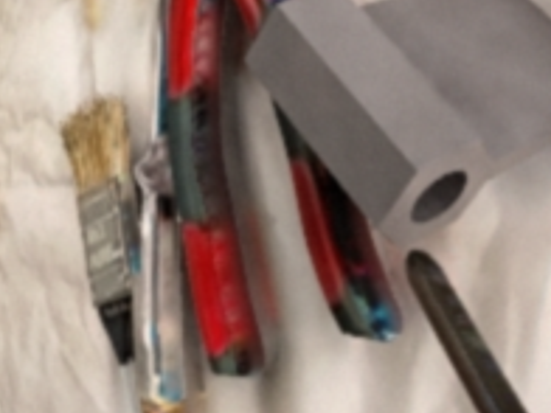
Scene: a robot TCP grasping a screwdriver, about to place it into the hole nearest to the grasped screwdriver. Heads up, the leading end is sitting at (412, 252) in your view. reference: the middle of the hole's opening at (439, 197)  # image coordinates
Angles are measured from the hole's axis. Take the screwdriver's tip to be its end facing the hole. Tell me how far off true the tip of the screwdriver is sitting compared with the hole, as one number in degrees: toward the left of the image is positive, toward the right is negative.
-7°

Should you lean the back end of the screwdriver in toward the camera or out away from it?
away

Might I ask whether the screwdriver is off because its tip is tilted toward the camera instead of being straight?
No
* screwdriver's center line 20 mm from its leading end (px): (453, 328)
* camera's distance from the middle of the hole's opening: 16.1 cm
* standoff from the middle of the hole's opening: 5 mm
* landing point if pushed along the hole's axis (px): (394, 231)
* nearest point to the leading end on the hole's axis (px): (457, 218)
